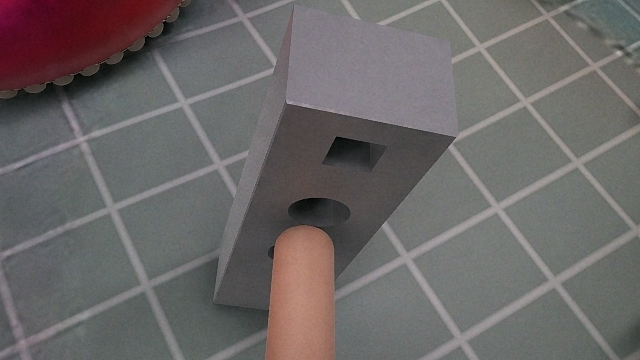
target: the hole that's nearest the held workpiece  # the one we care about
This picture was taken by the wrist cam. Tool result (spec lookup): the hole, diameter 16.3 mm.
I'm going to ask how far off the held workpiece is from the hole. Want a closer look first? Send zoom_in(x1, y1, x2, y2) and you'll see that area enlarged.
zoom_in(170, 100, 430, 360)
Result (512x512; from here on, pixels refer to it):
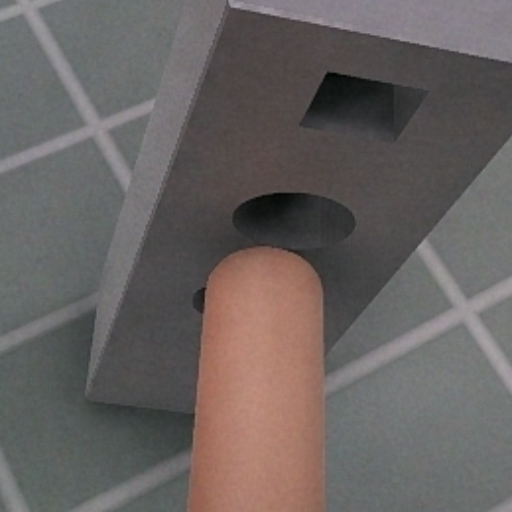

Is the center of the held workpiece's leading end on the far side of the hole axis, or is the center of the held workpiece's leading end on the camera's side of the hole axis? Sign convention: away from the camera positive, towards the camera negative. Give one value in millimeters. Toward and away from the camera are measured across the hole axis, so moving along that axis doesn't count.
8.0

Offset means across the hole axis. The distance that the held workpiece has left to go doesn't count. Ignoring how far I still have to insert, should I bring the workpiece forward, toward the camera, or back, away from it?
I should bring it forward.

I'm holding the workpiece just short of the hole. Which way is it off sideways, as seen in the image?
Left.

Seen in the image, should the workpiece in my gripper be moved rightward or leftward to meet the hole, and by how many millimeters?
Rightward, 3.5 mm

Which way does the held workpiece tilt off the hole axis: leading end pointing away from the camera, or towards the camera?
away

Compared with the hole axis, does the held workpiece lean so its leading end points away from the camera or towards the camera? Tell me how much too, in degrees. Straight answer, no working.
17.2° away

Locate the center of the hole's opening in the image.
(293,222)

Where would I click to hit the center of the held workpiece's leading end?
(265,274)

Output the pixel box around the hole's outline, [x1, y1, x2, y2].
[232, 192, 355, 249]

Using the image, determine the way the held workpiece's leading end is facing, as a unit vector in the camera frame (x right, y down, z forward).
[0.01, -0.67, 0.74]

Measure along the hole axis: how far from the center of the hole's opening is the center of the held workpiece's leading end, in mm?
4.1 mm

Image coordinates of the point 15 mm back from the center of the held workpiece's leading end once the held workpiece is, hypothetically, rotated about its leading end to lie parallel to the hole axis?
(259,379)

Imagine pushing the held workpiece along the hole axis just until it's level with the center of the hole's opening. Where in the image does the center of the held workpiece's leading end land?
(266,247)

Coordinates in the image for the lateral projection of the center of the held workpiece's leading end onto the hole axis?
(292,250)

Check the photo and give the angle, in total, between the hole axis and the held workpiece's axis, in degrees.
17.2
